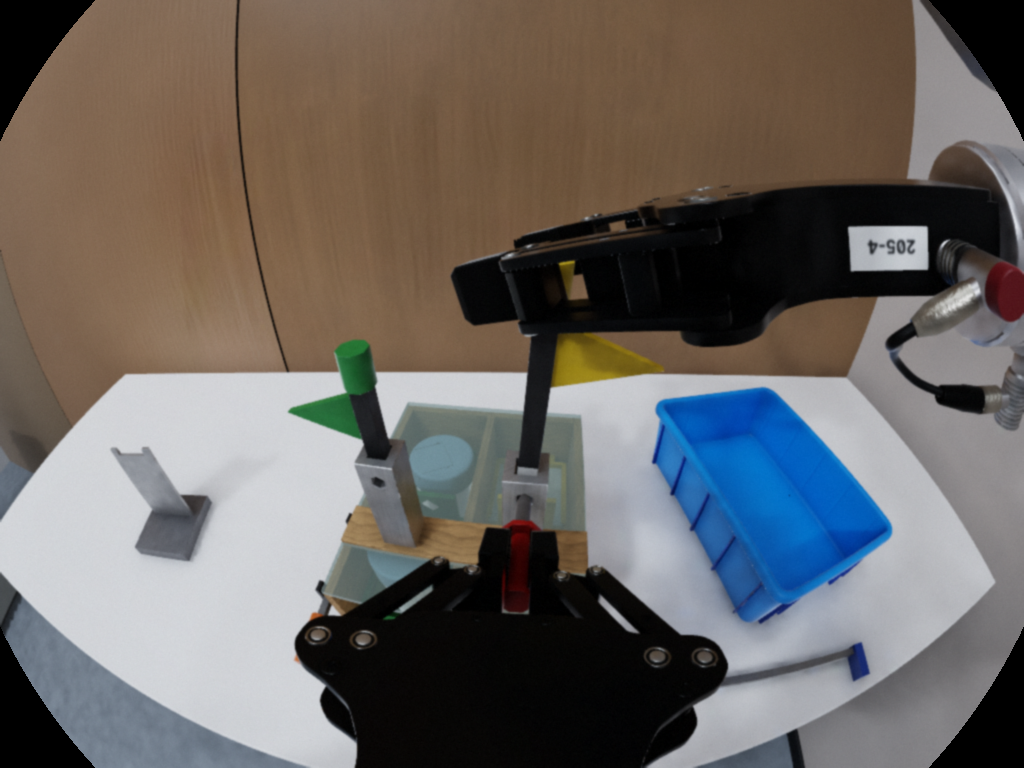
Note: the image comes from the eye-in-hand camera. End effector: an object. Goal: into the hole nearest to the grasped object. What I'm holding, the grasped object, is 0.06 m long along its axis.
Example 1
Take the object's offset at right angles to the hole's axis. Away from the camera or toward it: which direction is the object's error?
Toward the camera.
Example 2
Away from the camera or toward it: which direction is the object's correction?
Away from the camera.
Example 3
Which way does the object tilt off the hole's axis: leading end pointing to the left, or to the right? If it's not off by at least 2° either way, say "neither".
neither
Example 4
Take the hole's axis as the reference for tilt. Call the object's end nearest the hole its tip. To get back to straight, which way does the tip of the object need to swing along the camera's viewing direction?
Toward the camera
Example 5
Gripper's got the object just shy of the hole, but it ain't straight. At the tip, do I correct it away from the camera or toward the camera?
Toward
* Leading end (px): (524, 496)
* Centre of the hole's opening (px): (524, 500)
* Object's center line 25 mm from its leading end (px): (521, 532)
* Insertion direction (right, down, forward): [0.10, -0.56, 0.82]
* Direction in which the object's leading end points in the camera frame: [0.07, -0.31, 0.95]
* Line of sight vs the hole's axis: 51°
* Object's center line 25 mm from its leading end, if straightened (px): (519, 544)
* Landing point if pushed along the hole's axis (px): (524, 491)
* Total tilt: 16°
